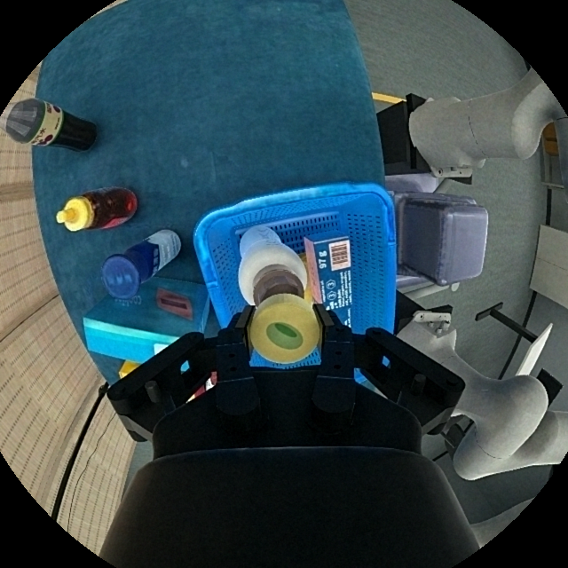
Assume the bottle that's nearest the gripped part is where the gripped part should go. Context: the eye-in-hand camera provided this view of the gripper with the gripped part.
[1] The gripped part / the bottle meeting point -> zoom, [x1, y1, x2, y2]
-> [230, 270, 330, 370]
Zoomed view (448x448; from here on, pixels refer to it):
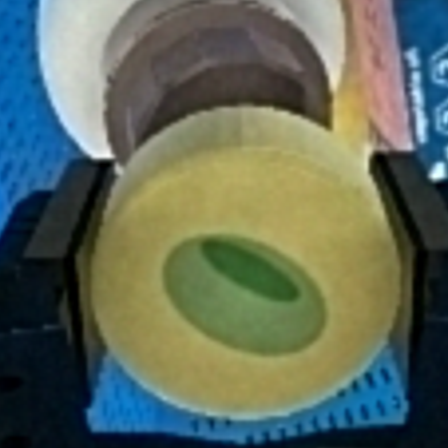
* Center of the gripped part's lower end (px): (244, 235)
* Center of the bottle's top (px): (235, 150)
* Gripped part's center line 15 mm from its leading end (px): (245, 285)
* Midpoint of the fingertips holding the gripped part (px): (244, 227)
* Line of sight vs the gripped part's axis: 26 degrees
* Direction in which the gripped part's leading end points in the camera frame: [-0.01, -0.28, 0.96]
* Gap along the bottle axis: 27.3 mm
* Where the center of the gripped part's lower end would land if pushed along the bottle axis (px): (215, 153)

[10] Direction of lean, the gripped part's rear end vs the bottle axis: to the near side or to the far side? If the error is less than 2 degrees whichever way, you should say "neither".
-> Near side

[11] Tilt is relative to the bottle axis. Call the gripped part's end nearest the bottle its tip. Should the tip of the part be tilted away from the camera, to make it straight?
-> No

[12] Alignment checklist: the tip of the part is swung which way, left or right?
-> right

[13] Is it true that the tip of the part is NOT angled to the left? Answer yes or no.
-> yes
